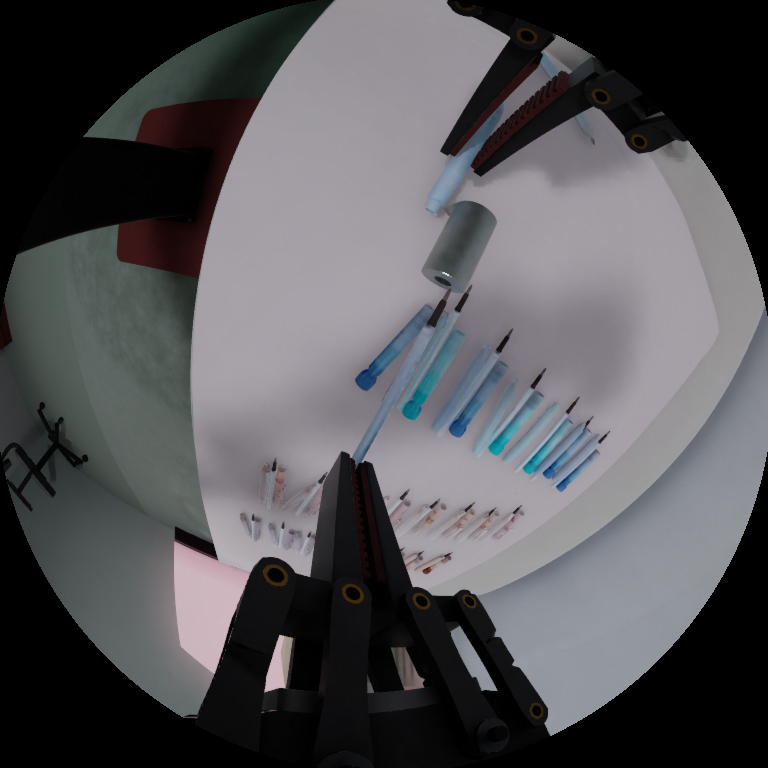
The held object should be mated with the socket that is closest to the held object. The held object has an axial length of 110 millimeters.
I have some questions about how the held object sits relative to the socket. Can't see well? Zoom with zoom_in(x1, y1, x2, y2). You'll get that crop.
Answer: zoom_in(410, 260, 510, 360)
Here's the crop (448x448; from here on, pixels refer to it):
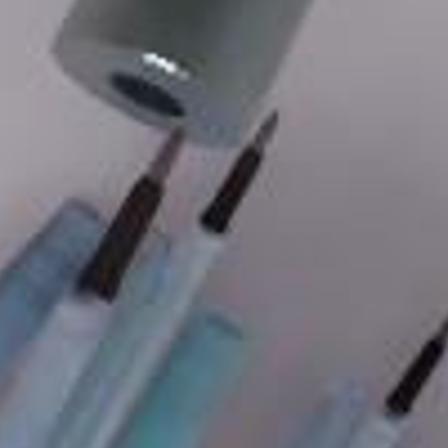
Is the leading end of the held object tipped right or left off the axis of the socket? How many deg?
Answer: right, 1°
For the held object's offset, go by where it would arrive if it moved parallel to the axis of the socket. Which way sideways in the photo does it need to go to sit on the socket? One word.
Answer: left
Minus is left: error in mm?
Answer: 5 mm
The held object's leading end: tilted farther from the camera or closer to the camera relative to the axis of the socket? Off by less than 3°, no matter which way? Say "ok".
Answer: ok
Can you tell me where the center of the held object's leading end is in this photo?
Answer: (182, 127)
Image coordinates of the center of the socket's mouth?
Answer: (146, 95)
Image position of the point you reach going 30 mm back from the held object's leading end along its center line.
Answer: (50, 372)
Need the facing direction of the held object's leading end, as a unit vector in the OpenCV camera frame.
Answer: [0.47, -0.87, -0.13]
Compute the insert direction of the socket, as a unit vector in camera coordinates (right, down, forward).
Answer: [0.45, -0.88, -0.15]
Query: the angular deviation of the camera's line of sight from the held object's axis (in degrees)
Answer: 73°
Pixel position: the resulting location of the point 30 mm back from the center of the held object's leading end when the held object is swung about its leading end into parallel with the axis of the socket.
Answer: (56, 375)
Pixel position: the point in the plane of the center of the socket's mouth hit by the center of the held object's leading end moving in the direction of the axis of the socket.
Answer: (189, 114)
